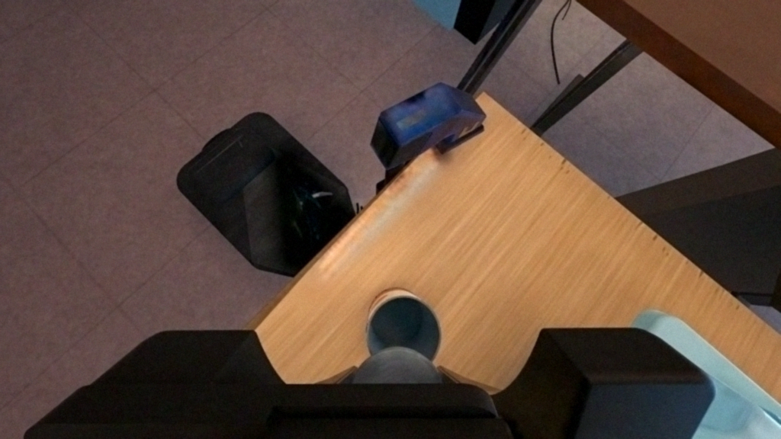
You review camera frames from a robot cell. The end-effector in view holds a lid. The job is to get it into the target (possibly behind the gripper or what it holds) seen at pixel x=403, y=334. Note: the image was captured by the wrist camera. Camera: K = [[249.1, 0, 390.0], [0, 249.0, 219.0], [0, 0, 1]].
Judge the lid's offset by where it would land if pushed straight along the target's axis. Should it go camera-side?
Yes.
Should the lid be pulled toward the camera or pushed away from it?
pulled
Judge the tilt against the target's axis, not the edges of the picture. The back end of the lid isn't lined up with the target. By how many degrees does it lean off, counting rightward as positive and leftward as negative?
-8°
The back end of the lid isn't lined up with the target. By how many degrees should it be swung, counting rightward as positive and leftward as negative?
+8°
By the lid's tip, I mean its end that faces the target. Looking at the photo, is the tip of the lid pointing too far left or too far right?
It's pointing too far right.
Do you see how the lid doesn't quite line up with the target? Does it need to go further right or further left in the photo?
It needs to go further right.
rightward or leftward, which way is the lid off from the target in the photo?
leftward
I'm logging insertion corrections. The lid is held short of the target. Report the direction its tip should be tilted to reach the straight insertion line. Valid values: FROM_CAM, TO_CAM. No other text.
FROM_CAM
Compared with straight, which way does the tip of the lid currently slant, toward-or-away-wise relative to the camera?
Toward the camera
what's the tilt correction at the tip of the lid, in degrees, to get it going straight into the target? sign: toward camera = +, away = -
-16°
